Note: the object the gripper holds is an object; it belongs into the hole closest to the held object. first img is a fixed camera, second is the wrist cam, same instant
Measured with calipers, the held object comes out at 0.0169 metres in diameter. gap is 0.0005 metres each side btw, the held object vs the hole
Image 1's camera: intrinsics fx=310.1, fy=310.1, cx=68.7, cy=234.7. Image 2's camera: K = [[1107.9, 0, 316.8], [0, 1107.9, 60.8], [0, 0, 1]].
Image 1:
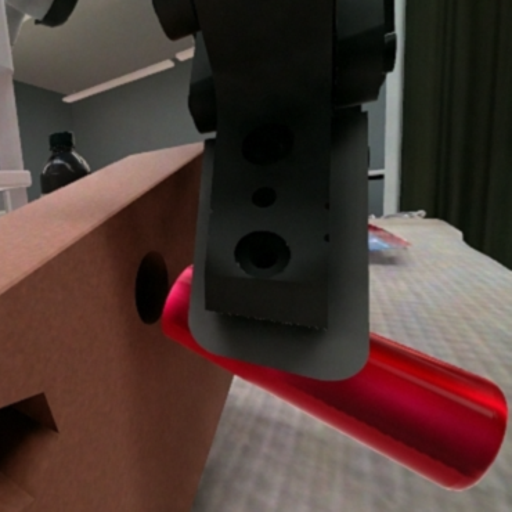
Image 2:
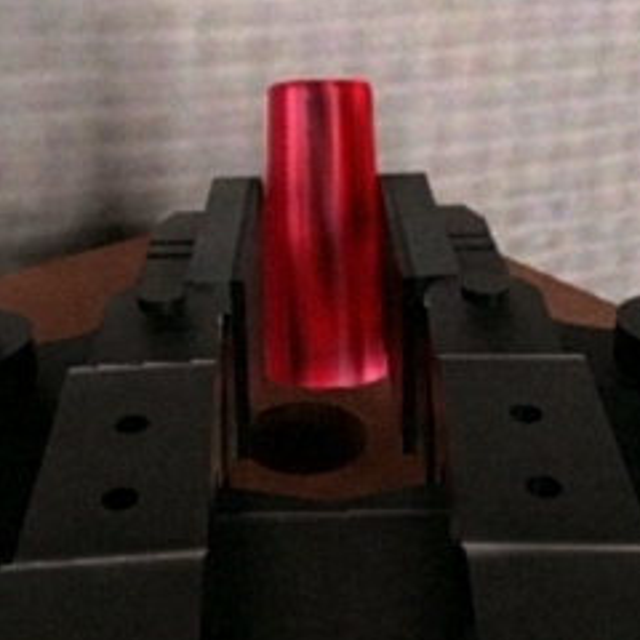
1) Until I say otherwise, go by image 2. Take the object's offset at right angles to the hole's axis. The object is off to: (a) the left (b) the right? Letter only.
b
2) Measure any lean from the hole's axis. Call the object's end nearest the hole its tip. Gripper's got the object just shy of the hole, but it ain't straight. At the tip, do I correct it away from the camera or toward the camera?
Away
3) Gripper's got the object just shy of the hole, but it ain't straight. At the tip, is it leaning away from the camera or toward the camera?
Toward
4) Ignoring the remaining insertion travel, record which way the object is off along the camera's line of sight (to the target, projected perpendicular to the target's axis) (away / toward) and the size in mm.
Away, 2.2 mm
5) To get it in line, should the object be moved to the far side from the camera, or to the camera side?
To the camera side, 2.2 mm.
